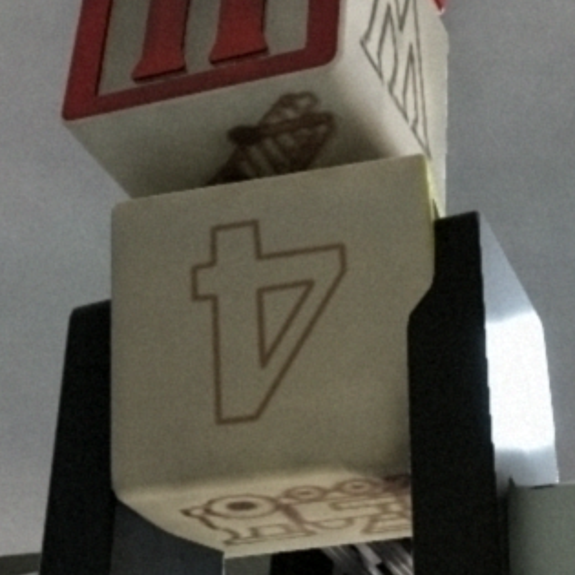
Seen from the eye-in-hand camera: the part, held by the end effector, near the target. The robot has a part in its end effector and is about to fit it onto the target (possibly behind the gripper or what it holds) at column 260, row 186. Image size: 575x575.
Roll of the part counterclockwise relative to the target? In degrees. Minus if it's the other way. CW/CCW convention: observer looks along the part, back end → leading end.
-10

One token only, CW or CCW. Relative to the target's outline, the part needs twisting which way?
CCW

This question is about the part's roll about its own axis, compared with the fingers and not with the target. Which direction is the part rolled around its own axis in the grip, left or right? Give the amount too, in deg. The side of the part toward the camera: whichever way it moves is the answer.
10 degrees right

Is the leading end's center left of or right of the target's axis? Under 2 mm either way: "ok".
Right

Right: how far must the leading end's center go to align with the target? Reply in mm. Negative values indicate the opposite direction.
-4.5

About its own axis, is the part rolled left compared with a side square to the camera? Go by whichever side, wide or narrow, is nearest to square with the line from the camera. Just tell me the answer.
Yes

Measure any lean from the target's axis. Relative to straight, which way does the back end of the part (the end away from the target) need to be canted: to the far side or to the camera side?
Camera side

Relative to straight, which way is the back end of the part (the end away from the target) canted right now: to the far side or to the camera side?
Far side
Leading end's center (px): [299, 235]
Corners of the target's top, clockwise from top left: [54, 126], [339, 64], [445, 239], [198, 280]
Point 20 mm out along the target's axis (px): [243, 358]
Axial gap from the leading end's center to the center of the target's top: 5.3 mm
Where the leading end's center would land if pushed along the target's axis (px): [303, 191]
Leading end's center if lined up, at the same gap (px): [256, 229]
